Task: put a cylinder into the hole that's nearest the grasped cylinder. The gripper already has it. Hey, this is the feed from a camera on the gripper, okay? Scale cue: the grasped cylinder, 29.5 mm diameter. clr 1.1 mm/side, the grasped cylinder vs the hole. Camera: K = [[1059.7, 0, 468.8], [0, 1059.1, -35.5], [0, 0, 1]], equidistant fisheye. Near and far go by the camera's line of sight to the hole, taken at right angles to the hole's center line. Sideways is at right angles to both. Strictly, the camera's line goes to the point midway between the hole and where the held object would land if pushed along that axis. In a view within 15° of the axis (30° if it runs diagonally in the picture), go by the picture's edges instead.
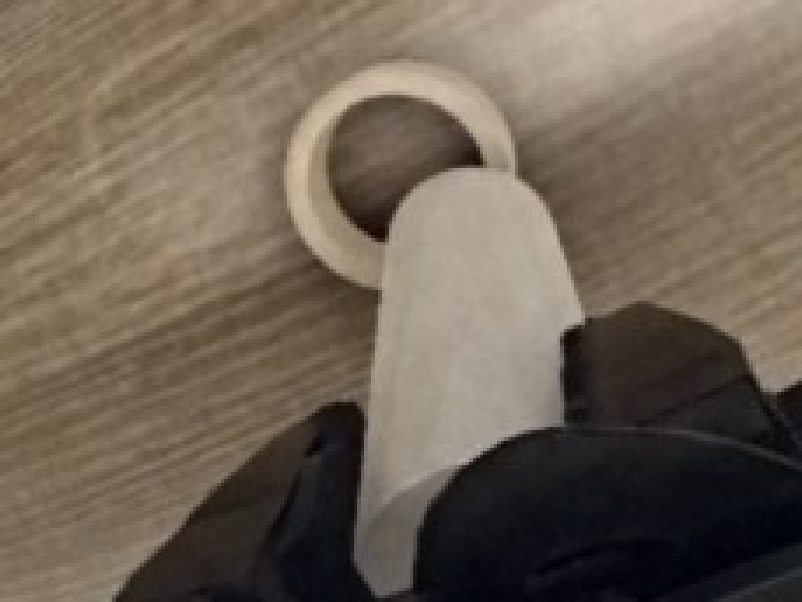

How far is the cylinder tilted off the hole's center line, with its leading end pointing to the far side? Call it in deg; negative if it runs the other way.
-1

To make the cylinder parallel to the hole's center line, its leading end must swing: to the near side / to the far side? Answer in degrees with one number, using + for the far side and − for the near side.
+1

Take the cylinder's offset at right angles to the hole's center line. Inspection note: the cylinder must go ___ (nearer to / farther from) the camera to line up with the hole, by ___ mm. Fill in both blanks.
Nearer to, 3.0 mm

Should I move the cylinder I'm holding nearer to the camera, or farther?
I should move it nearer.
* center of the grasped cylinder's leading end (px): (471,245)
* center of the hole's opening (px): (396,184)
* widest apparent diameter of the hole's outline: 182 px
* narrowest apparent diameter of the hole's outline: 173 px
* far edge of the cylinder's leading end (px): (435,314)
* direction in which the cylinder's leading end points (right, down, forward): [-0.03, -0.10, 0.99]
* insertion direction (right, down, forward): [0.09, -0.01, 1.00]
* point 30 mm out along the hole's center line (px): (364,227)
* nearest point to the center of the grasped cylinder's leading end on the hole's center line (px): (393,188)
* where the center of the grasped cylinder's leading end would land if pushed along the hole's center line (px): (473,241)
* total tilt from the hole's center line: 9 deg
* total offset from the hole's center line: 17.1 mm
